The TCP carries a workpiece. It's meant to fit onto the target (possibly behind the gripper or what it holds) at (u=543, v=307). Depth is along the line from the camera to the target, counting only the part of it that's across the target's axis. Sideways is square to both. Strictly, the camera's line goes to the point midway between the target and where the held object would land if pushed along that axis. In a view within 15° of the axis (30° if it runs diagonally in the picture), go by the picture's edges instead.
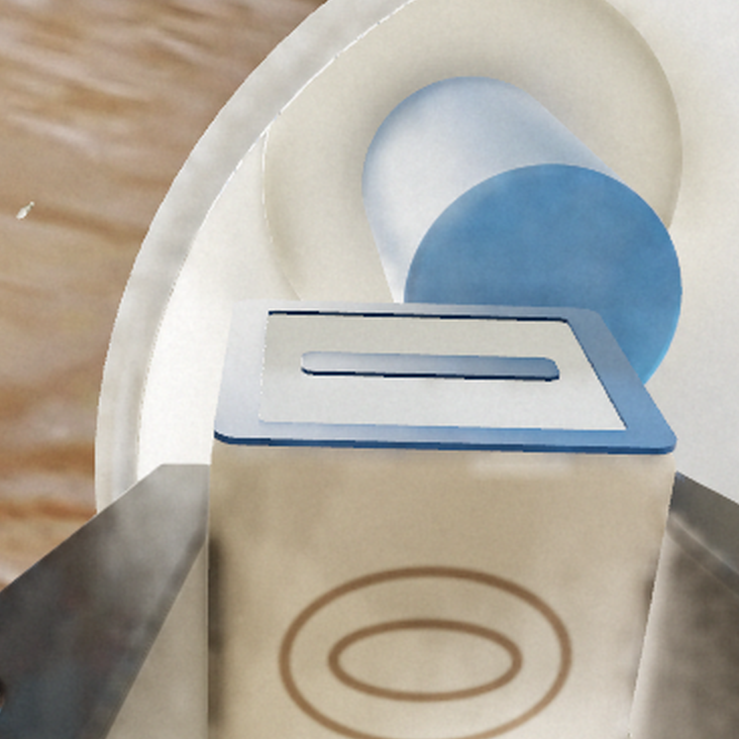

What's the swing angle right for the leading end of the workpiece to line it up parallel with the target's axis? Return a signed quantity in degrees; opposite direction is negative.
-2

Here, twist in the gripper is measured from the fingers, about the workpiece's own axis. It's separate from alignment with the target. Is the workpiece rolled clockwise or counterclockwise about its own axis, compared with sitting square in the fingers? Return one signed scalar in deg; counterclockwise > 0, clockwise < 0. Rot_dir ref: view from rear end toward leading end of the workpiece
-1

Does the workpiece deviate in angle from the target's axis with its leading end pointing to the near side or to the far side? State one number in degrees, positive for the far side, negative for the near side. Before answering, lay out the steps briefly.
Leading end at [399, 473]
20 mm back along its center line: [423, 598]
If it were straight, that would be at [427, 584]
The difference has a component of 11.1 px to the far side
At about 12.32 px/mm, that's 11.1 / 12.32 = 0.9 mm
Its rear end leans asin(0.9 / 20) = 3° that way, so its leading end points to the near side
So: -3
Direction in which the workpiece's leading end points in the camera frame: [-0.02, -0.44, 0.90]
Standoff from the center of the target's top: 33.4 mm
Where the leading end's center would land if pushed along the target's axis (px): [367, 347]
